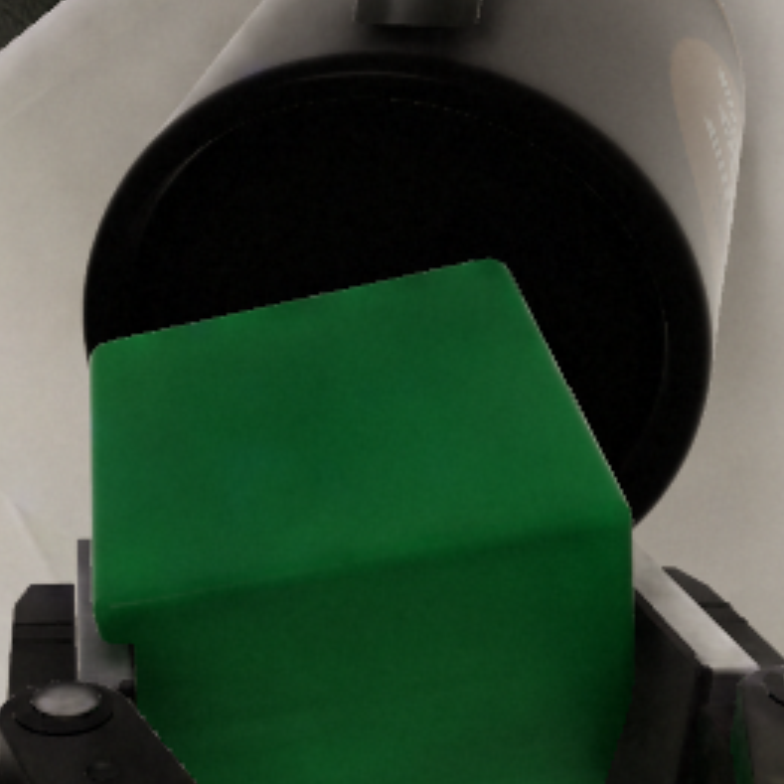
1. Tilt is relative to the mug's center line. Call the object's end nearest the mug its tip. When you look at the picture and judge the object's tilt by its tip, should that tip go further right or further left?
The tip should go further right.

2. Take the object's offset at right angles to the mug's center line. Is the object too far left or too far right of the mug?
left

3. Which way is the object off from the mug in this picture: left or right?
left

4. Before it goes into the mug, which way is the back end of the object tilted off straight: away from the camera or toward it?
The back end is tilted 5° toward the camera.

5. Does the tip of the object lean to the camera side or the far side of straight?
It leans to the far side, by 5°.

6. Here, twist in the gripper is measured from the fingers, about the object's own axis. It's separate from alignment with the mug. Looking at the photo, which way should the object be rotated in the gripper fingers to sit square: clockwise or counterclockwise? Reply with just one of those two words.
clockwise

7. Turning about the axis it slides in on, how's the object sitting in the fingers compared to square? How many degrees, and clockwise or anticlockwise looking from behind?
12 degrees anticlockwise

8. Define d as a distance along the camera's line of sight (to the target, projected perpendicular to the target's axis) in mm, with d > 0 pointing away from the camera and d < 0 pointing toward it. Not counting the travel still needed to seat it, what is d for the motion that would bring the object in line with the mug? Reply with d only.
-1

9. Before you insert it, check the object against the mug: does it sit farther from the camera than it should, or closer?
Farther
